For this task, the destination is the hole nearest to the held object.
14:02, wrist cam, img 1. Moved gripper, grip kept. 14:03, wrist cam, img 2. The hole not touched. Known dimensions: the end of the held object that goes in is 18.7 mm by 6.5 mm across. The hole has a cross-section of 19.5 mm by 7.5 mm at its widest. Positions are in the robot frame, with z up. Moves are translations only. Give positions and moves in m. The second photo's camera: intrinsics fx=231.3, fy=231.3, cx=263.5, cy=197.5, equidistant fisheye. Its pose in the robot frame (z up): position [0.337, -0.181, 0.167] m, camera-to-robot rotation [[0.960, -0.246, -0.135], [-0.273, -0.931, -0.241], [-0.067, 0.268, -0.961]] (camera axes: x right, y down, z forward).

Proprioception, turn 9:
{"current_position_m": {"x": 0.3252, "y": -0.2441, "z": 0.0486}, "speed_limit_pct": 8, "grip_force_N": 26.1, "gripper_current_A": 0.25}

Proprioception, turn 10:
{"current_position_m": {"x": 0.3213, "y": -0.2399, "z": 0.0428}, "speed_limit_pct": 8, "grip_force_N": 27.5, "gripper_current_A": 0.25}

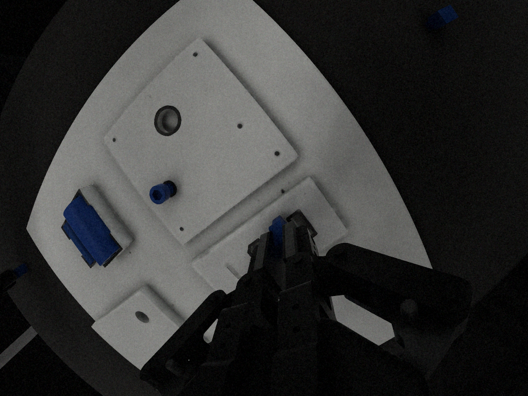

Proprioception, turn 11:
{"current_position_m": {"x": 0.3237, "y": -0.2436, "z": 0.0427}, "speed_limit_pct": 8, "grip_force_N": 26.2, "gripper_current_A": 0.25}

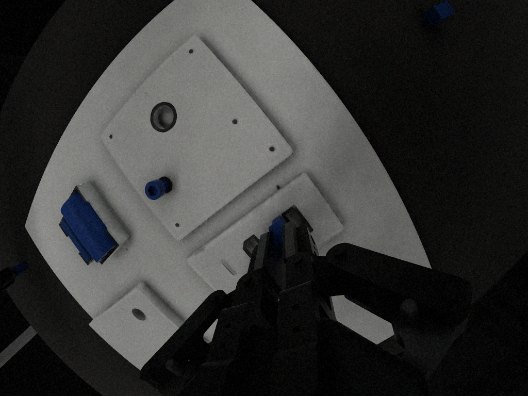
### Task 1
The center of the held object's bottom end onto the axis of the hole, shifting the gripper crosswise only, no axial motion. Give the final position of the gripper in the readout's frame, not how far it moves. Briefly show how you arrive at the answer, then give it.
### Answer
Now at {"x": 0.3237, "y": -0.2436, "z": 0.0427}
Move by {"x": 0.0095, "y": -0.0003, "z": 0.0000}
x: 0.3237 + 0.0095 = 0.3332
y: -0.2436 - 0.0003 = -0.2439
z: 0.0427 + 0.0000 = 0.0427
=> {"x": 0.3332, "y": -0.2439, "z": 0.0427}
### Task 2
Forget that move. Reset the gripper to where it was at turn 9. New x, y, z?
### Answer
{"x": 0.3252, "y": -0.2441, "z": 0.0486}
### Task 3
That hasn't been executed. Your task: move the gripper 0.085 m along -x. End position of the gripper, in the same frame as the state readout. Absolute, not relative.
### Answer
{"x": 0.2387, "y": -0.2436, "z": 0.0427}
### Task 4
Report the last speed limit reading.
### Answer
8%
